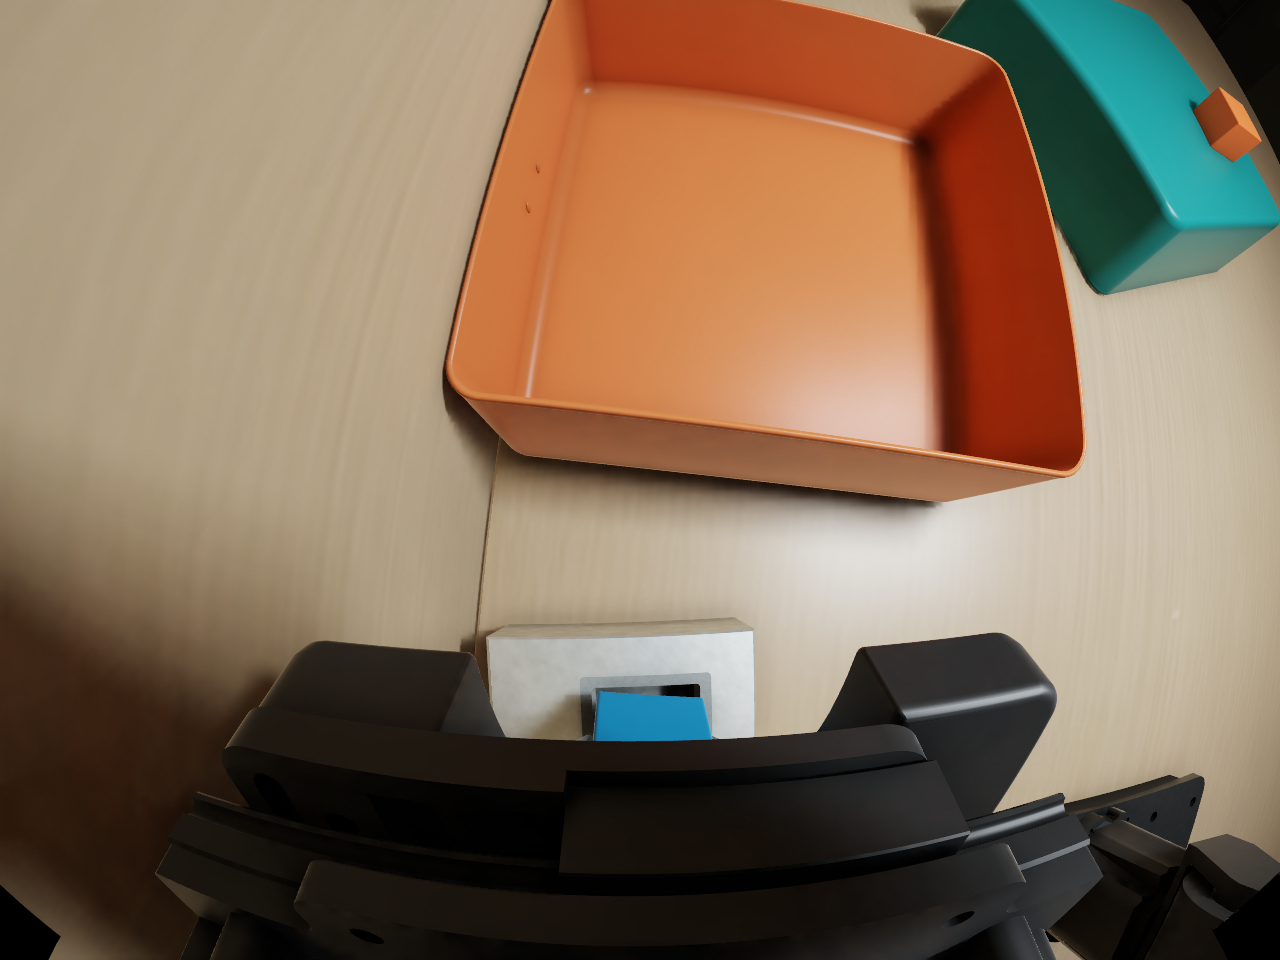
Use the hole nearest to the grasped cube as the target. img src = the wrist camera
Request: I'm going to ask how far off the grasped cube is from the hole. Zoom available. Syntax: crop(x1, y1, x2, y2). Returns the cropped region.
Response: crop(570, 640, 760, 830)
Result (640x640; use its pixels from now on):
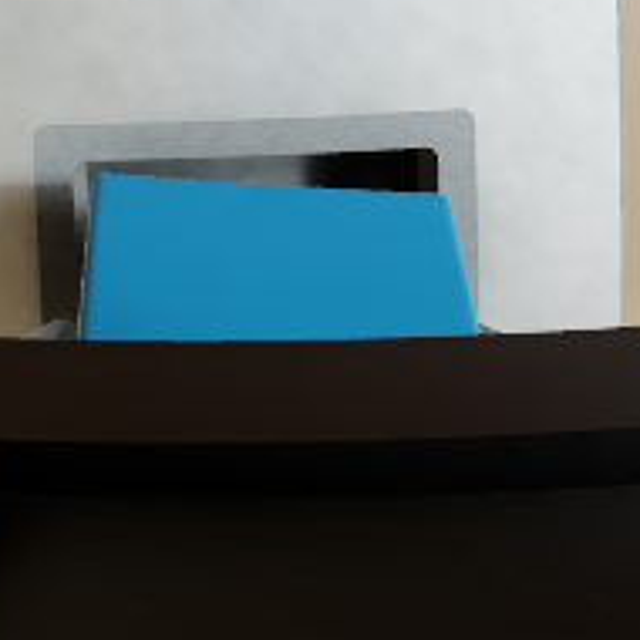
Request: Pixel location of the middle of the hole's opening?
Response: (261,325)
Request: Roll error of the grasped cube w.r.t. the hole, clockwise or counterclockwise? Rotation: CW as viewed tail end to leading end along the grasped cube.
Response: Clockwise
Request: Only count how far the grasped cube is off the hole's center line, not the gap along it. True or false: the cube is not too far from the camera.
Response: True
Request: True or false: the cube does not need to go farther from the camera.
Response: False
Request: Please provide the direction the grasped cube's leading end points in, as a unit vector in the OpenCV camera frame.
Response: [-0.02, -0.17, 0.99]
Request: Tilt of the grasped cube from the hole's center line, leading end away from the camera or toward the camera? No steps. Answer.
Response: Toward
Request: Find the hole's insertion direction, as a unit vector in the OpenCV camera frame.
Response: [-0.02, 0.13, 0.99]
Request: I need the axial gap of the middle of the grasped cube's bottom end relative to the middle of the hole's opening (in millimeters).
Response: 8.3 mm
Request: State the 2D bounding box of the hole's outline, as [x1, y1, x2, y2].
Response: [71, 146, 444, 490]
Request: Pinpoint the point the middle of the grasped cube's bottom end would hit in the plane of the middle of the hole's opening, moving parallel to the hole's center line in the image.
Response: (253,294)
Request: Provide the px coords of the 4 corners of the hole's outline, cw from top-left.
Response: (71,161), (438,146), (444,475), (89,490)
